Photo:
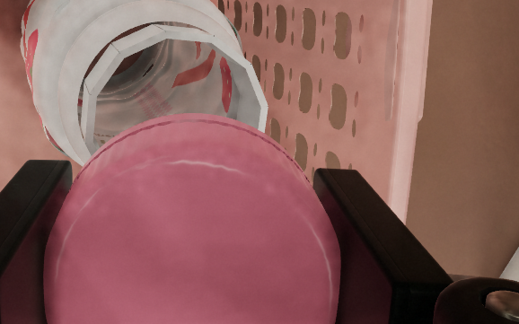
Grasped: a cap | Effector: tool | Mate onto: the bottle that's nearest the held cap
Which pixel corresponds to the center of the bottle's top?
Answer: x=180, y=124
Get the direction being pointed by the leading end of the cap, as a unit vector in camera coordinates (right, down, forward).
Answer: [-0.04, -0.24, 0.97]
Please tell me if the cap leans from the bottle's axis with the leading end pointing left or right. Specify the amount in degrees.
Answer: 12° right
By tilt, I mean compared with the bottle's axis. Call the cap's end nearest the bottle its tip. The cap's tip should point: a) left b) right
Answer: a
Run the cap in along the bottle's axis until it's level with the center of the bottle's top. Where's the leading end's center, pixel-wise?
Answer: x=167, y=191
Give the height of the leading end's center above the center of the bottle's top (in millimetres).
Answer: 21
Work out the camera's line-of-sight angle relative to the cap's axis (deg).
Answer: 26
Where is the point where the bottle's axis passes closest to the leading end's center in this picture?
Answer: x=208, y=159
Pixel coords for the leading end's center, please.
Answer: x=191, y=239
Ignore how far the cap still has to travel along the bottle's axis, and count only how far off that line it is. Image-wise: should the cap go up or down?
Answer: Up
